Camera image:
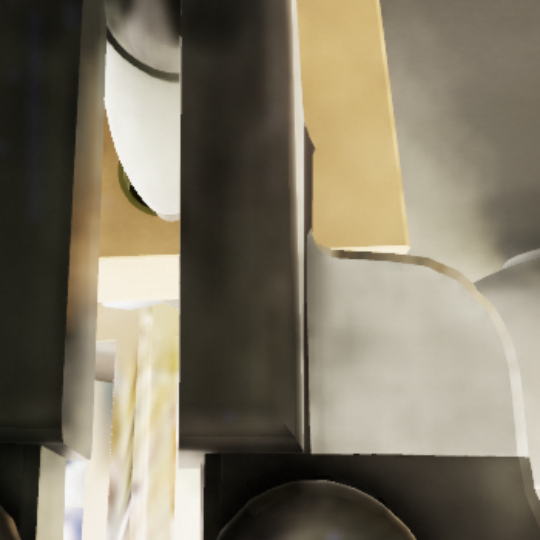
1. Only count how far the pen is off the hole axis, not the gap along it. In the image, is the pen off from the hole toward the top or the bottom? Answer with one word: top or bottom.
bottom
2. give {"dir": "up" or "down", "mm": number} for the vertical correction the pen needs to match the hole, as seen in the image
{"dir": "up", "mm": 5.6}
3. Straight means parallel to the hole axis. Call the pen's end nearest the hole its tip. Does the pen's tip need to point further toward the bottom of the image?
No
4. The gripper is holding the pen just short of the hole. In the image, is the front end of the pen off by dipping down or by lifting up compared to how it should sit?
down
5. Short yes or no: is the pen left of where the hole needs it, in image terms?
No
